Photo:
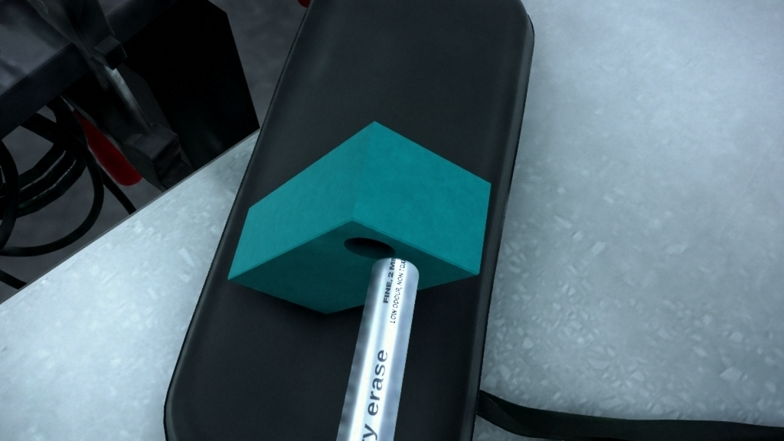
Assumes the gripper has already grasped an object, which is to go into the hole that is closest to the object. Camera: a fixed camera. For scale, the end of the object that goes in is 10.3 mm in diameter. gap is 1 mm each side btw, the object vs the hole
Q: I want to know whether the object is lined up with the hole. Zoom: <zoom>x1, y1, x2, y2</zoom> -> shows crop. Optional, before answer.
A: <zoom>320, 90, 620, 390</zoom>
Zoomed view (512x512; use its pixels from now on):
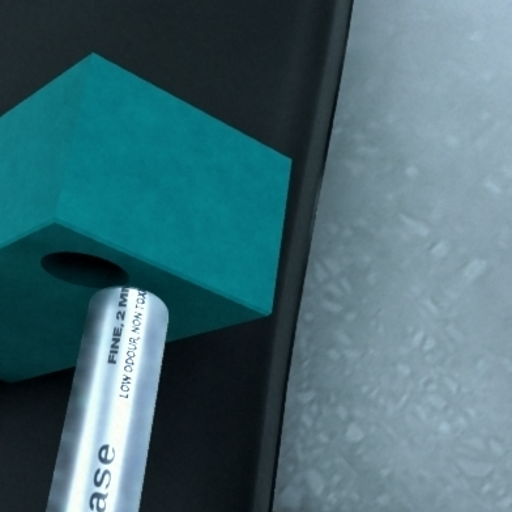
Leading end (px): [129, 305]
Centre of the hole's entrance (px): [84, 270]
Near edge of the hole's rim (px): [87, 254]
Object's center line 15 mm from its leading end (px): [110, 411]
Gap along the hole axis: 5.7 mm
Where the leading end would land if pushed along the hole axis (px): [137, 264]
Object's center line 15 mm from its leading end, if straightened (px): [108, 418]
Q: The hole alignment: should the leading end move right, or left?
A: Left
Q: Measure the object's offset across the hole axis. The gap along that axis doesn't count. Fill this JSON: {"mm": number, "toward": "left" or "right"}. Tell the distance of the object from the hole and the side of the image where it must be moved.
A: {"mm": 6.7, "toward": "left"}
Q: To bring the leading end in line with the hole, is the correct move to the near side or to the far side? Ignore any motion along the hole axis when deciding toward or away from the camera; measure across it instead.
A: Far side
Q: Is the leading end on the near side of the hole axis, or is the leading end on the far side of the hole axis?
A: Near side
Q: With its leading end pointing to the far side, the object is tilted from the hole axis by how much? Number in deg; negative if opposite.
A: 11
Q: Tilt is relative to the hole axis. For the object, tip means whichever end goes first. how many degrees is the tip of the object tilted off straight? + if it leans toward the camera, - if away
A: -11°
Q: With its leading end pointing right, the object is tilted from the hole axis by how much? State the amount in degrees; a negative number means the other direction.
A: 0
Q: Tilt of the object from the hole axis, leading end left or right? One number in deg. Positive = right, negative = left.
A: 0
